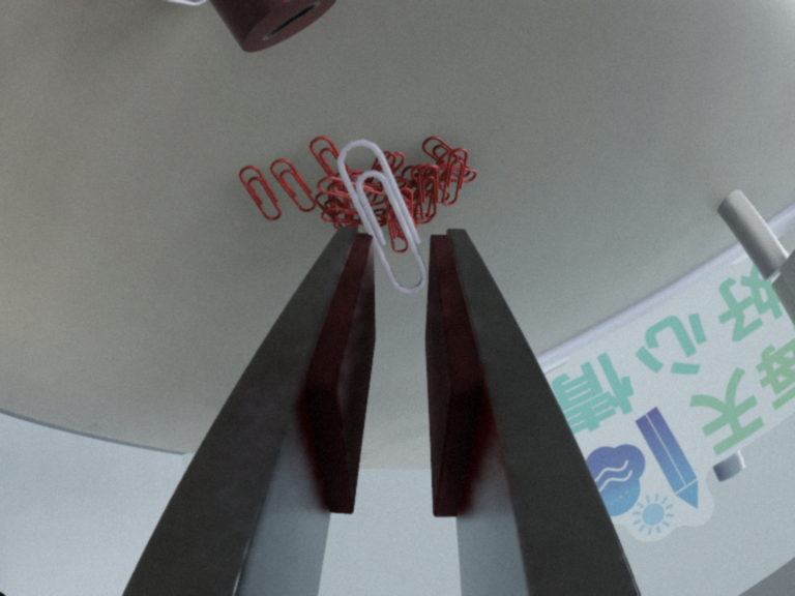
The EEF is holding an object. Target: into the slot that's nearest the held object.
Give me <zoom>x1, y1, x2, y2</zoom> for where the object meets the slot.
<zoom>170, 0, 610, 440</zoom>
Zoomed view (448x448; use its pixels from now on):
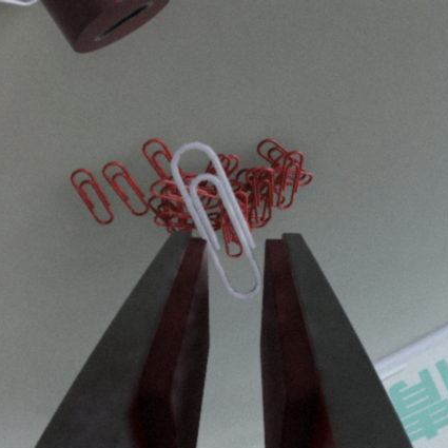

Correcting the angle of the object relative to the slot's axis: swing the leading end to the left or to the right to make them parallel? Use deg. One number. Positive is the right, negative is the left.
-7

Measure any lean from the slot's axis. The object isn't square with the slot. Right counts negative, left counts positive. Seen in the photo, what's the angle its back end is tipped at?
7°

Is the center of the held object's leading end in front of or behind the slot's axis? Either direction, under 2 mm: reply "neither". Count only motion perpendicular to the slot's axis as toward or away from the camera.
Behind

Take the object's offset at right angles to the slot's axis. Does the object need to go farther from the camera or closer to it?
Closer to the camera, by 3.0 mm.
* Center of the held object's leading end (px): (184, 143)
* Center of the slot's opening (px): (123, 21)
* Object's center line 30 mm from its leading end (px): (253, 295)
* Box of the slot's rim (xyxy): [99, 4, 148, 37]
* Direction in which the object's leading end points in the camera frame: [-0.39, -0.82, -0.42]
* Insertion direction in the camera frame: [-0.50, -0.76, -0.41]
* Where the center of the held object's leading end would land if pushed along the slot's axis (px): (113, 33)
